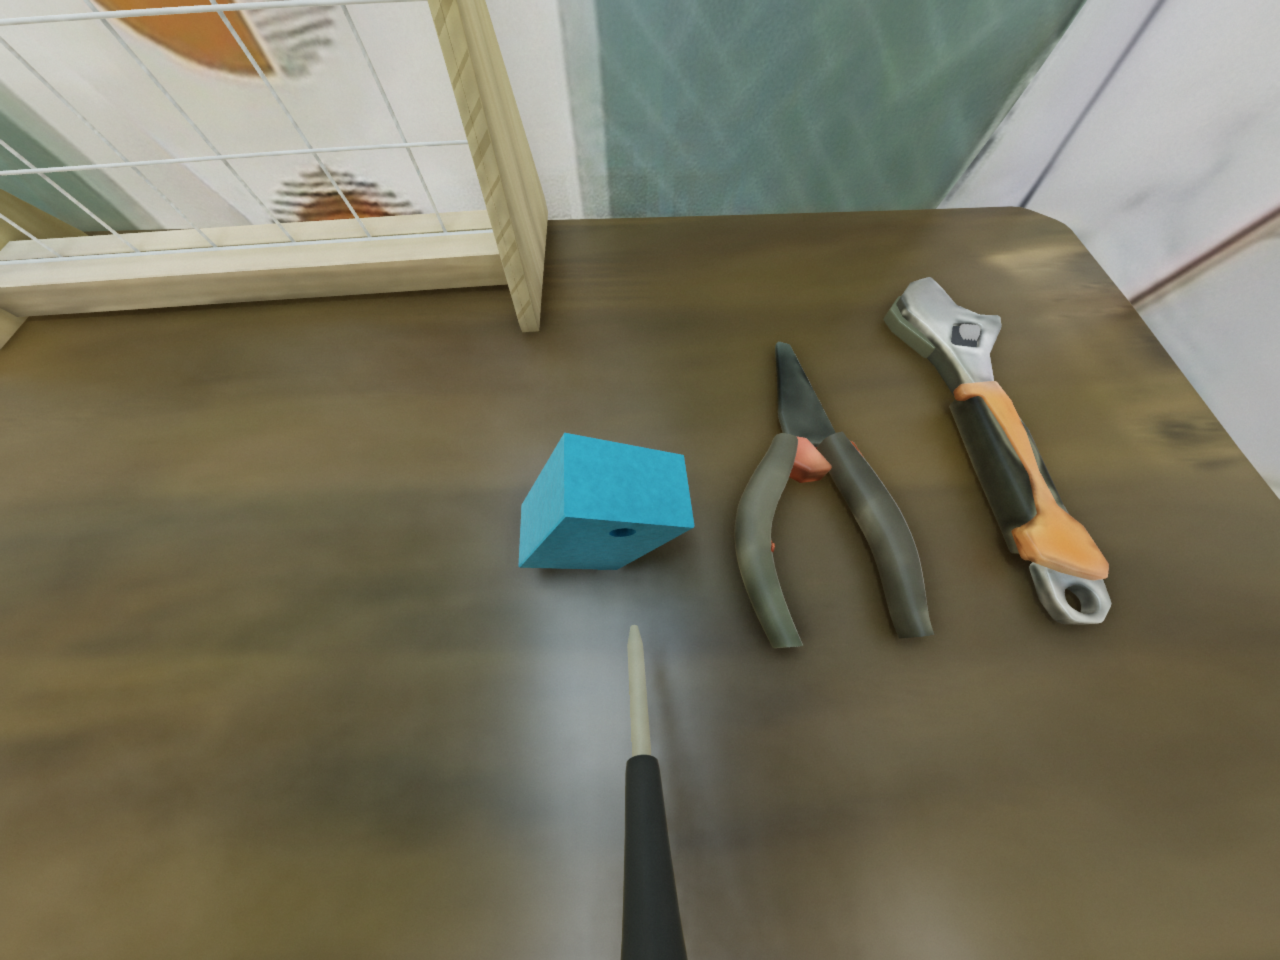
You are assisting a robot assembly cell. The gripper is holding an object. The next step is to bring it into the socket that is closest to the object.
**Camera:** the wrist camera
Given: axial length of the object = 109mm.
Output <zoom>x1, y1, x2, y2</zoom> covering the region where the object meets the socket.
<zoom>480, 500, 730, 750</zoom>
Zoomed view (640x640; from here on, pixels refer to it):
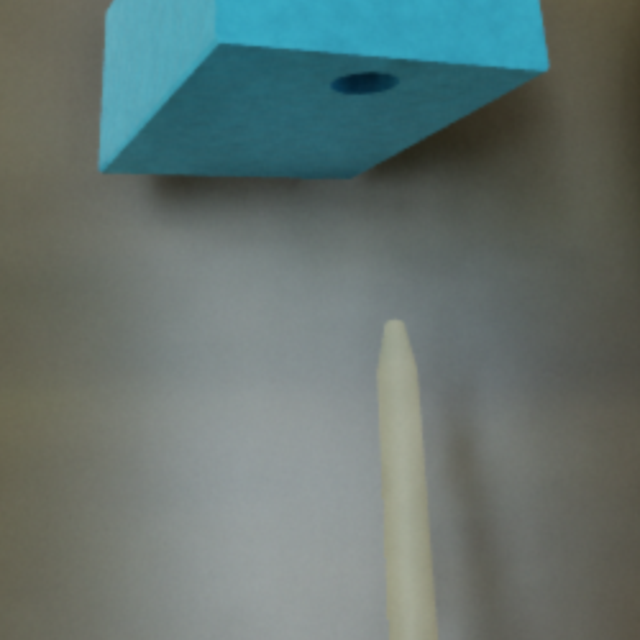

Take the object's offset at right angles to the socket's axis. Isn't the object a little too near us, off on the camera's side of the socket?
No

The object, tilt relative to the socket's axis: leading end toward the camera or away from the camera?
away

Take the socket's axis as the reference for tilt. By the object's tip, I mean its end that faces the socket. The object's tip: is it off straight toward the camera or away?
Away, by 26°.

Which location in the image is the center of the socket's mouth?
x=364, y=83

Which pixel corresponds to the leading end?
x=394, y=324

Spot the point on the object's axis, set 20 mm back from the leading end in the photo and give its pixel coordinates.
x=404, y=500

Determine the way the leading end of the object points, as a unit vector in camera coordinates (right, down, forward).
[-0.07, -0.63, 0.77]

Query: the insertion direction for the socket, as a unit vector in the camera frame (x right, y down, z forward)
[-0.08, -0.90, 0.42]

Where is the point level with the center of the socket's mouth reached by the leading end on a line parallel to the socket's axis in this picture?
x=377, y=91

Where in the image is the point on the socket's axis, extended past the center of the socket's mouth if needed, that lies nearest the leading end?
x=380, y=323
